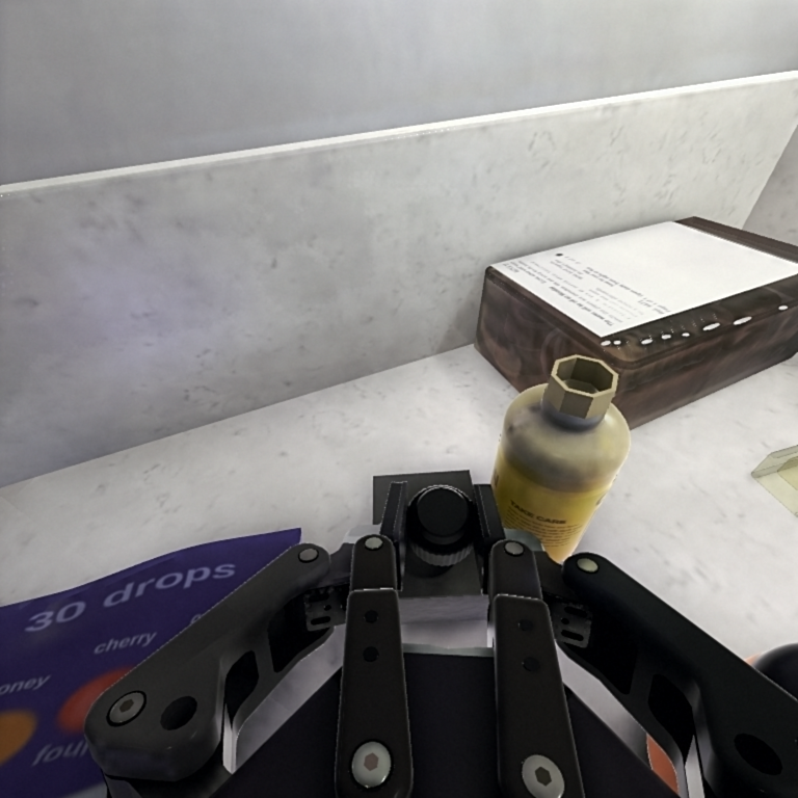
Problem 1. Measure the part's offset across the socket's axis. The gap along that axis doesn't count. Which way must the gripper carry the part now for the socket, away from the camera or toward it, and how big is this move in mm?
Away from the camera, 3 mm.
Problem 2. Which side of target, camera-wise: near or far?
Near.
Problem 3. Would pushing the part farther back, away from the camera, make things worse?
No
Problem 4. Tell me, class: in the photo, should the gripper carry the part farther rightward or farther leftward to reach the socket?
It should carry it farther leftward.
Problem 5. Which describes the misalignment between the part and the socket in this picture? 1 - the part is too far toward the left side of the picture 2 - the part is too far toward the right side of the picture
2
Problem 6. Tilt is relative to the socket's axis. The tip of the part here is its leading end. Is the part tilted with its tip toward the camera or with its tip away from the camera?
It's tilted 8.4° with its tip away from the camera.
